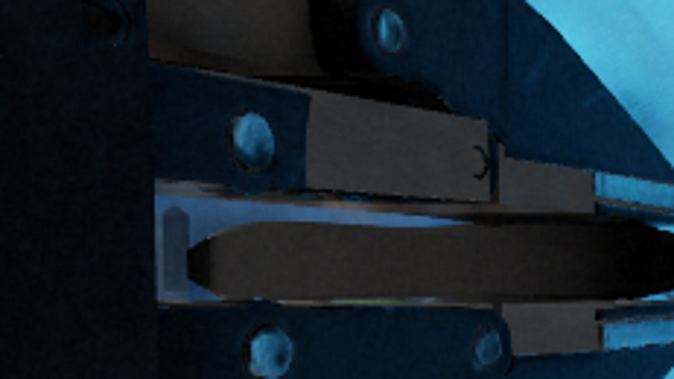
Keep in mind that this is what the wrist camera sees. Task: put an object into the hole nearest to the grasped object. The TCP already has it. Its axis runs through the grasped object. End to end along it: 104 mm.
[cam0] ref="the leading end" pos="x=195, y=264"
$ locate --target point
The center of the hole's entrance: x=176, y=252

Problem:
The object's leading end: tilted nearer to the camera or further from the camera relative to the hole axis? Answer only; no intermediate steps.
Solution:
further
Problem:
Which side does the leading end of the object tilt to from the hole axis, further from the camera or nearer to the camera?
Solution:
further
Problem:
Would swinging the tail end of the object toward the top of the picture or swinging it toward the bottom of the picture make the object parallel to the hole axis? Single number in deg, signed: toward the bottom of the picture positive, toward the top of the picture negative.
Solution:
0.4
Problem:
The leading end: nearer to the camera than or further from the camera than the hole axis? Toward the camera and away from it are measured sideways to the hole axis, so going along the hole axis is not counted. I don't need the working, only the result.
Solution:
further
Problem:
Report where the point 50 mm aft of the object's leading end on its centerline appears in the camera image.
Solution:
x=478, y=262
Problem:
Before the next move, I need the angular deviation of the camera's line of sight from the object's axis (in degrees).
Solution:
35.9°
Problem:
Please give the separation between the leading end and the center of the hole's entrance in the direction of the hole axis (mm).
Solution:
1.1 mm
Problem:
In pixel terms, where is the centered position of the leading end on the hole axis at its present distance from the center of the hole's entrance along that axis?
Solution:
x=182, y=252
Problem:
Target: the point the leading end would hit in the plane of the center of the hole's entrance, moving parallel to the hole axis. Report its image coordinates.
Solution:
x=189, y=264
